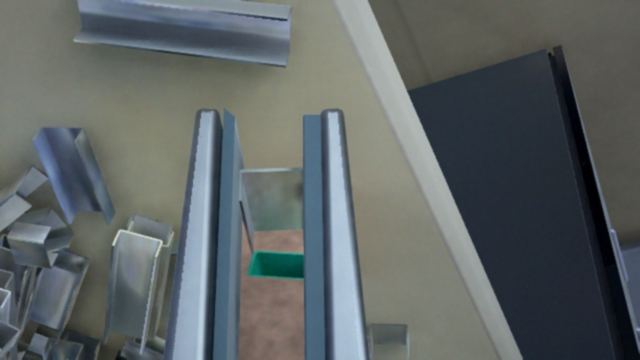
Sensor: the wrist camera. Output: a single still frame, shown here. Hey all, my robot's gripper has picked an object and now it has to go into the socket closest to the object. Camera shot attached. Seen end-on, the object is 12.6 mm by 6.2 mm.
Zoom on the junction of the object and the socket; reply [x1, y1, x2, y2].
[140, 10, 460, 330]
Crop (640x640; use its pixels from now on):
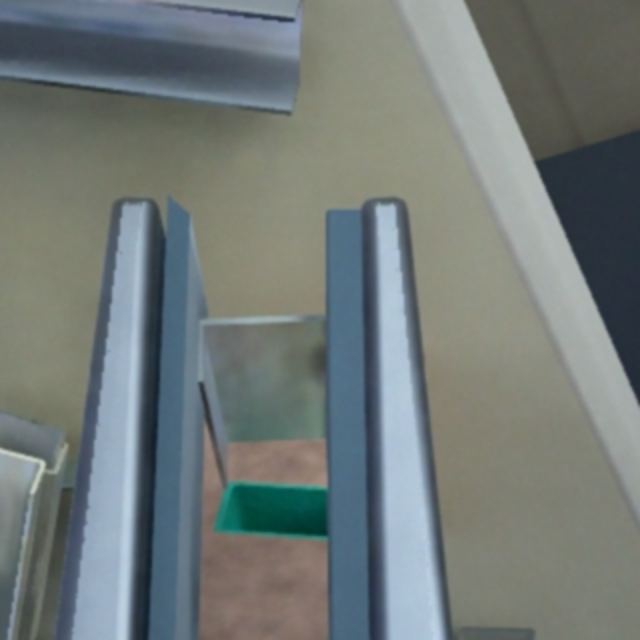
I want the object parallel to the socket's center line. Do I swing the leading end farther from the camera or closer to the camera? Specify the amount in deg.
Closer, 26°
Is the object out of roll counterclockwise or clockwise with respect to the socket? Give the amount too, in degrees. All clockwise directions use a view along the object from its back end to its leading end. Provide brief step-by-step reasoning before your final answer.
Across its leading end, its midline runs from [222, 463] to [332, 458]
Matched to the socket, that would run from [223, 454] to [331, 467]
So it's rolled about 10° counterclockwise
=> Counterclockwise, 10°
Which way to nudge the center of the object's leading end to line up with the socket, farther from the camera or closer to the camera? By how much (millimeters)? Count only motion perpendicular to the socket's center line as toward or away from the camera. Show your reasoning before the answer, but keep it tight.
Leading end at [277, 460], socket at [282, 510]
Gap along the axis ≈ 11.7 mm
Pushed straight in, it lands at [286, 527]
Its miss has a component of 17.9 px closer to the camera
Scale that way ≈ 6.21 px/mm
Offset = 17.9 / 6.21 = 2.9 mm
=> Farther, 2.9 mm
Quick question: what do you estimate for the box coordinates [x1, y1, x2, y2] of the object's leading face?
[222, 433, 333, 489]
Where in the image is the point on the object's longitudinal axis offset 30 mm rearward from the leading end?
[266, 367]
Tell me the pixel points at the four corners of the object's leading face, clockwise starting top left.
[222, 437], [330, 433], [333, 484], [222, 489]
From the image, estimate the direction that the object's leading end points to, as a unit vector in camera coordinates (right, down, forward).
[-0.02, 0.38, 0.93]
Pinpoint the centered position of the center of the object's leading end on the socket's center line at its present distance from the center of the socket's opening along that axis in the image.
[273, 443]
